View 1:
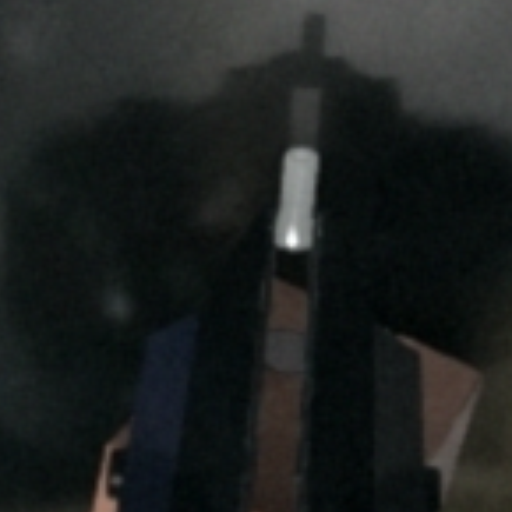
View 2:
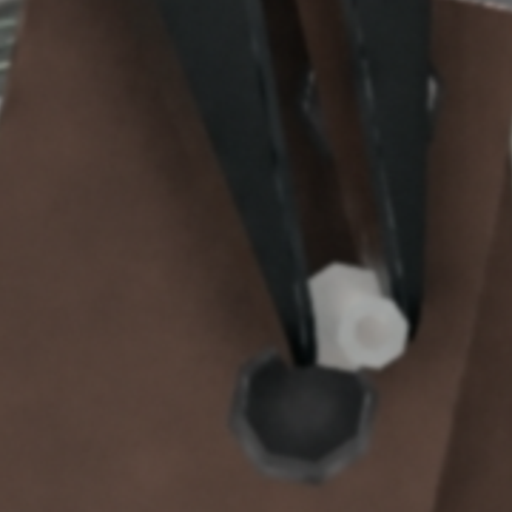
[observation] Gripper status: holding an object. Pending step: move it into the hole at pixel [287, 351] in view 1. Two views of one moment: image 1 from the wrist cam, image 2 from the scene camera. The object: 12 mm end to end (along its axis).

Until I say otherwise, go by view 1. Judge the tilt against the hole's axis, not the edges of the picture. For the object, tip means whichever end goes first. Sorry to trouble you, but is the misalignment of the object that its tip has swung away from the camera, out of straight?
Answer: No
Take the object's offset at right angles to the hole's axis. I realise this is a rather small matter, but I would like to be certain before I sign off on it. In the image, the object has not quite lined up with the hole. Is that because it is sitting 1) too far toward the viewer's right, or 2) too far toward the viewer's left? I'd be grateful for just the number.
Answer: 2
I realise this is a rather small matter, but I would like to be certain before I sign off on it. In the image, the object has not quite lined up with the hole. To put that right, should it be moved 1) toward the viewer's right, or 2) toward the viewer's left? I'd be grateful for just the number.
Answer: 1
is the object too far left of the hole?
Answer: yes
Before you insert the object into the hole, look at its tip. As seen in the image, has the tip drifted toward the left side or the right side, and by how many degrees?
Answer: The right side, 7 degrees
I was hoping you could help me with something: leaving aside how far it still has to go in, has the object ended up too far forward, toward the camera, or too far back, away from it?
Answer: forward
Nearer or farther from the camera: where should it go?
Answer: farther
